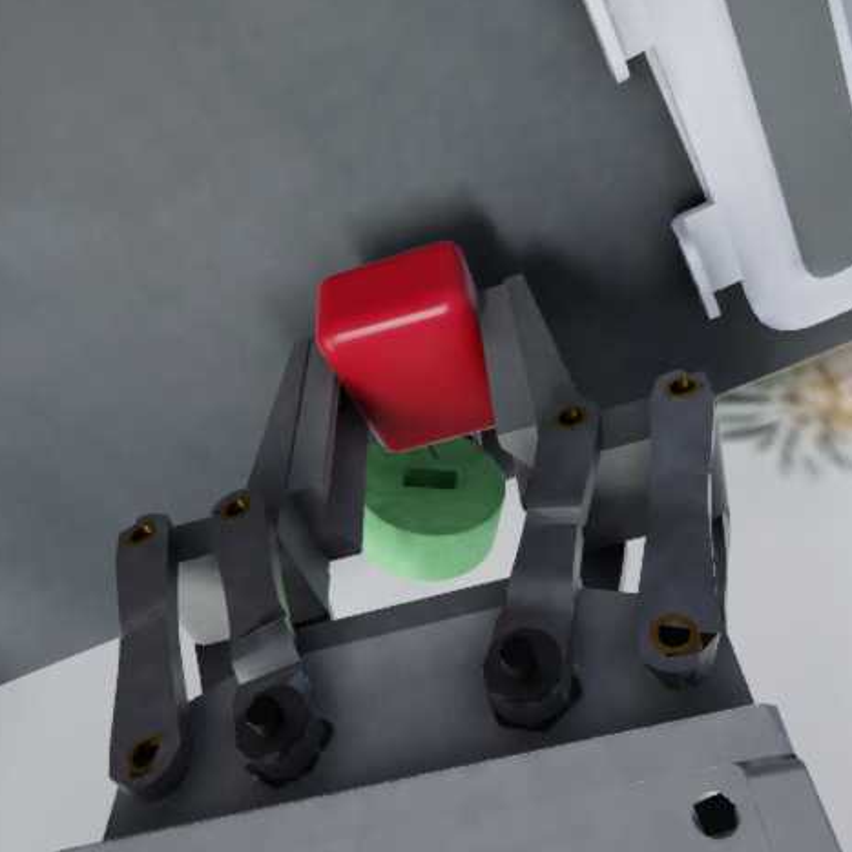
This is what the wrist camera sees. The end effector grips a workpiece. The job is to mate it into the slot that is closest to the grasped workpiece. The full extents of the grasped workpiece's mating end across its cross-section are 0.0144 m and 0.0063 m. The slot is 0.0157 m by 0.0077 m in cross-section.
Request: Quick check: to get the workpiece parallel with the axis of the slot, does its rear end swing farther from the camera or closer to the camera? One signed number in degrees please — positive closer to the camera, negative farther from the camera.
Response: -15
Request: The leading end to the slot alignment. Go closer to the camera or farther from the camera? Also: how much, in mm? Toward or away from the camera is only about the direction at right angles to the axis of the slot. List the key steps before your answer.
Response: Leading end at [457, 446], slot at [430, 478]
Gap along the axis ≈ 11.2 mm
Pushed straight in, it lands at [453, 474]
Its miss has a component of 7.8 px farther from the camera
Scale that way ≈ 2.39 px/mm
Offset = 7.8 / 2.39 = 3.3 mm
Answer: 3.3 mm closer
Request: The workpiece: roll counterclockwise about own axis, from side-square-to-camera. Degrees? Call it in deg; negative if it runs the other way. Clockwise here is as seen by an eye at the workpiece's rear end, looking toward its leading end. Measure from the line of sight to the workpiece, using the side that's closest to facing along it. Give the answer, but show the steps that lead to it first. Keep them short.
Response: Across its leading end, its midline runs from [434, 452] to [481, 440]
Square to the camera, that would run from [435, 457] to [480, 434]
So it's rolled about 16° clockwise
Answer: -16
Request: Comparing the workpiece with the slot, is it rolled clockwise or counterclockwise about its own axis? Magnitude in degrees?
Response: 3° counterclockwise
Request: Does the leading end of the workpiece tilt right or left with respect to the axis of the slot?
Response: Right
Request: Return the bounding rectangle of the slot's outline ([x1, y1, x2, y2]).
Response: [403, 467, 457, 490]
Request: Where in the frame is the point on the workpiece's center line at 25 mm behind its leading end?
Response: [430, 392]
